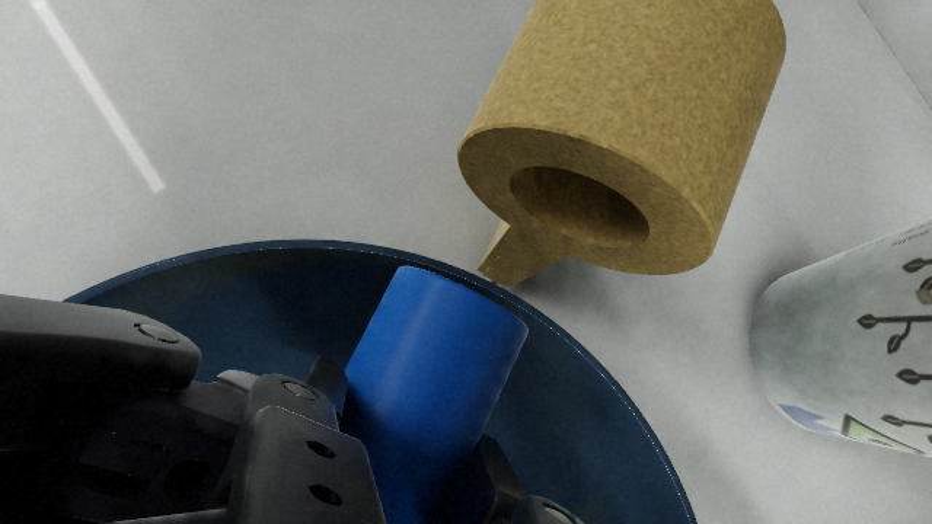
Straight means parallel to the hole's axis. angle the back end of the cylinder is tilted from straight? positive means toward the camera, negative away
-4°
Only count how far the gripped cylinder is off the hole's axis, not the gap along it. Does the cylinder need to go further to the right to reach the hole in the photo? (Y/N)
Y
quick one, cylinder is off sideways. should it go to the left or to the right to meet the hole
to the right
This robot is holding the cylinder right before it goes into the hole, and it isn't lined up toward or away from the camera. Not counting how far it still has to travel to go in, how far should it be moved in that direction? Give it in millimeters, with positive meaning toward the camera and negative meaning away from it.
+1.8 mm
